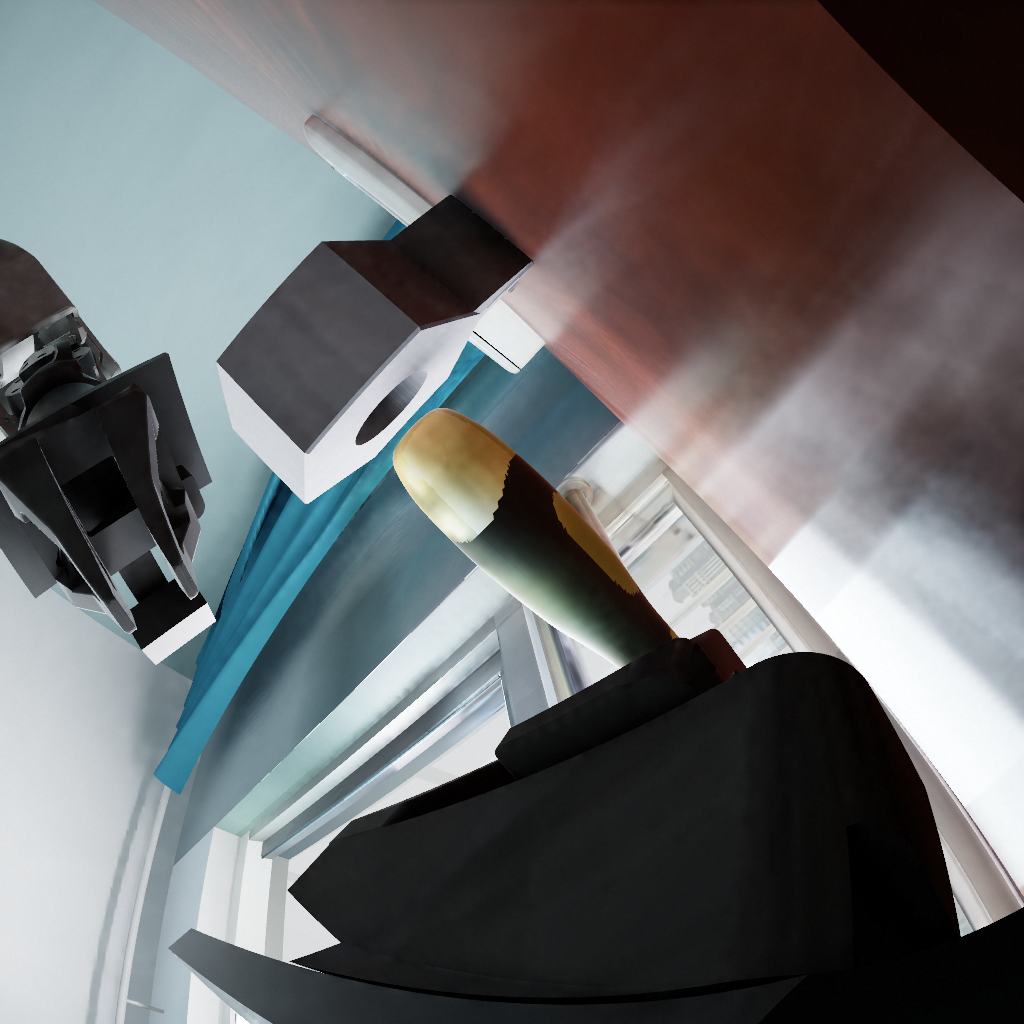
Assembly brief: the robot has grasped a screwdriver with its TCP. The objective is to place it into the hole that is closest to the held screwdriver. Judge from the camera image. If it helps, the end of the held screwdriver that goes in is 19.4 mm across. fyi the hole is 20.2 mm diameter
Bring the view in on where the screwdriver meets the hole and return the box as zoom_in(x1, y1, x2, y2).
zoom_in(220, 300, 640, 720)
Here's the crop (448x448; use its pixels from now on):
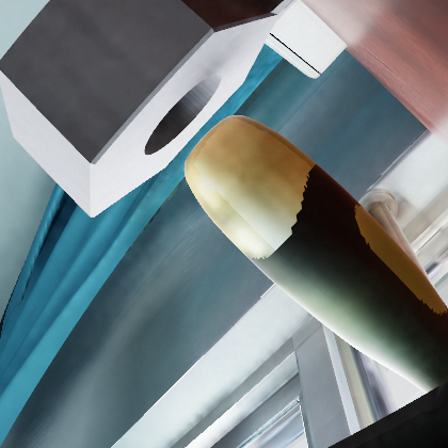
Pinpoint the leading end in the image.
(203, 136)
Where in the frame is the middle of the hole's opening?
(183, 114)
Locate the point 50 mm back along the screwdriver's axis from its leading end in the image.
(405, 324)
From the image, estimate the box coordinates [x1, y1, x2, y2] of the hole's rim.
[144, 73, 221, 155]
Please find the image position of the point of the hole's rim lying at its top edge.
(221, 75)
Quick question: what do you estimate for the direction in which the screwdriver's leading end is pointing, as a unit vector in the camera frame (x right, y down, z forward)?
[-0.73, -0.68, -0.10]
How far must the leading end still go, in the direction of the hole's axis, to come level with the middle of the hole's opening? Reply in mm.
6.3 mm
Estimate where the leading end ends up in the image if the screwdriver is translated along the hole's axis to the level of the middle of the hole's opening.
(178, 113)
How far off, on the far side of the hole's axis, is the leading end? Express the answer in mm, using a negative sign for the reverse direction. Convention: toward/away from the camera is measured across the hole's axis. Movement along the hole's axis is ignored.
-3.7
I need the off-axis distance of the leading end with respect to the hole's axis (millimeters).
3.7 mm
